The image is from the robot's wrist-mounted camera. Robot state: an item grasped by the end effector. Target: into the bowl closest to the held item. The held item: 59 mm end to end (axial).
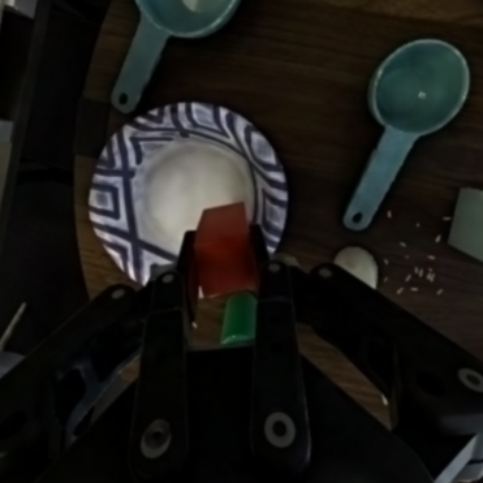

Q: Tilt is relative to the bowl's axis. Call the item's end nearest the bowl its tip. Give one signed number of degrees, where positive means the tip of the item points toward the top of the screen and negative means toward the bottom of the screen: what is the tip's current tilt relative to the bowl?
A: 4.8

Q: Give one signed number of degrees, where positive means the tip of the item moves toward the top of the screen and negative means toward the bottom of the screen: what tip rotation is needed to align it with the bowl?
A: -4.8

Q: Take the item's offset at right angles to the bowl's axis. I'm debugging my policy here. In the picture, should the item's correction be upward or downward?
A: Upward

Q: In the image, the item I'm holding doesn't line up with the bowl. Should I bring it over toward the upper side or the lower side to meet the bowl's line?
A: upper

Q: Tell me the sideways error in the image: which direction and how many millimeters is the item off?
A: Right, 32.3 mm

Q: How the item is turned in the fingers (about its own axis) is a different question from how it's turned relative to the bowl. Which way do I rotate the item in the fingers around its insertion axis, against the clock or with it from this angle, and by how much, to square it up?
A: With the clock, 6.8°

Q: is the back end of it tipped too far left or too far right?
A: right

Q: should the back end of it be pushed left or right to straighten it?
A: left

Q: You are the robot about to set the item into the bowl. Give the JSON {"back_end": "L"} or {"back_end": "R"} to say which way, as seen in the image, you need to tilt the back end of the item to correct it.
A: {"back_end": "L"}
